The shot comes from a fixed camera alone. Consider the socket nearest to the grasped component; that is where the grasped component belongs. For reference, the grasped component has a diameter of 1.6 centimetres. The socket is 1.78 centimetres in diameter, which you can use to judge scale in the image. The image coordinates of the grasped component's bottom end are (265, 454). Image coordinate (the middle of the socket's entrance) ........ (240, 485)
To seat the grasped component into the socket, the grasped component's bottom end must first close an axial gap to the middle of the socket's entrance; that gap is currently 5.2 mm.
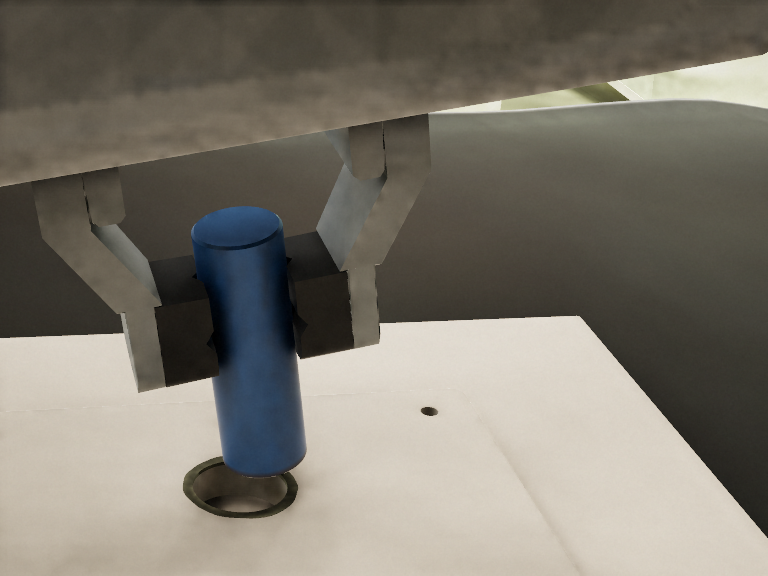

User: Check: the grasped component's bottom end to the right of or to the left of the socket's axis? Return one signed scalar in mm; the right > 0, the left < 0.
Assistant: +4

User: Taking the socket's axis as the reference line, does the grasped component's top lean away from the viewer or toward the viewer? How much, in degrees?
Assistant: Toward, 5 deg

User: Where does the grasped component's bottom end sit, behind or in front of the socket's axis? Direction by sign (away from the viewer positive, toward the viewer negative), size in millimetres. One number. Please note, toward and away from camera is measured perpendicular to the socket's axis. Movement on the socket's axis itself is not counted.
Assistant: +3

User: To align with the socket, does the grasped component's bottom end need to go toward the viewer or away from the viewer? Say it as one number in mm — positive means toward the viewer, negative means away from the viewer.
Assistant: +3

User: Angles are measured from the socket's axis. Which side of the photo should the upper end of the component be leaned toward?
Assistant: The right.
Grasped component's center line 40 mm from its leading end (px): (241, 270)
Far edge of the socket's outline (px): (242, 460)
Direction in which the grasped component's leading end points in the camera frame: [0.06, 0.86, 0.50]
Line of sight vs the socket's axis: 57 deg
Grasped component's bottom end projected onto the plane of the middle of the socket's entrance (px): (263, 477)
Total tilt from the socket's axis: 10 deg
